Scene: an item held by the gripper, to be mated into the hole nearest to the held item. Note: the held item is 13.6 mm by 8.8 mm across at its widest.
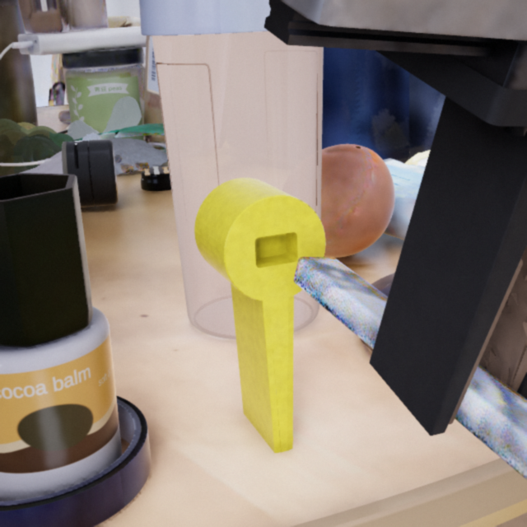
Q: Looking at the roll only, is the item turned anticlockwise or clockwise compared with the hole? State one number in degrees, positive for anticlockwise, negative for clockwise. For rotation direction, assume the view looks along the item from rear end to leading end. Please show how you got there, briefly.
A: Across its leading end, its midline runs from (309, 281) to (316, 255)
Matched to the hole, that would run from (312, 281) to (313, 255)
So it's rolled about 12° clockwise
=> -12
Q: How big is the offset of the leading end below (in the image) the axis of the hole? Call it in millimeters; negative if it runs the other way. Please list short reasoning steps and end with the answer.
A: Leading end at (313, 268), hole at (276, 250)
Gap along the axis ≈ 27.8 mm
Pushed straight in, it lands at (277, 245)
Its miss has a component of 4.3 px toward the top of the picture
Scale that way ≈ 2.85 px/mm
Offset = 4.3 / 2.85 = 1.5 mm
=> -1.5
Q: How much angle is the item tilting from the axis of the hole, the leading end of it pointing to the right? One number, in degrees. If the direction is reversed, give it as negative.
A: -6
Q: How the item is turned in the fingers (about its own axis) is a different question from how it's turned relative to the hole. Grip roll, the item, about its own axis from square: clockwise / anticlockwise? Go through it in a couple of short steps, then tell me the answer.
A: Across its leading end, its midline runs from (309, 281) to (316, 255)
Square in the fingers, that would run from (311, 281) to (315, 255)
So it's rolled about 6° clockwise
=> clockwise
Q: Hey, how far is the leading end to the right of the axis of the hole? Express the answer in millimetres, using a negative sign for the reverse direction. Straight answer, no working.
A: 0.4
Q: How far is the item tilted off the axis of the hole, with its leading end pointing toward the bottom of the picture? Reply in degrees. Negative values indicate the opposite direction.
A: -8
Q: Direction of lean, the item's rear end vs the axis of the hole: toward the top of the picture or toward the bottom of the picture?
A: down
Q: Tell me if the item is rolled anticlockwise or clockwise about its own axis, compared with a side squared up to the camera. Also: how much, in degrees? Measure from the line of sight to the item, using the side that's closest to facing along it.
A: 31 degrees anticlockwise
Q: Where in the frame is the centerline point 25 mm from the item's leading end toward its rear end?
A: (358, 305)
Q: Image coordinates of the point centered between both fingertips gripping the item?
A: (444, 384)
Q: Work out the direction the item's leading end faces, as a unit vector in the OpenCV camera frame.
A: [-0.46, -0.40, 0.79]
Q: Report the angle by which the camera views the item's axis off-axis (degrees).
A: 41
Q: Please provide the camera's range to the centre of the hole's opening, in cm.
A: 26.3 cm
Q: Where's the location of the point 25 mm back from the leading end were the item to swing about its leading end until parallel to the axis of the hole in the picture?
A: (351, 294)
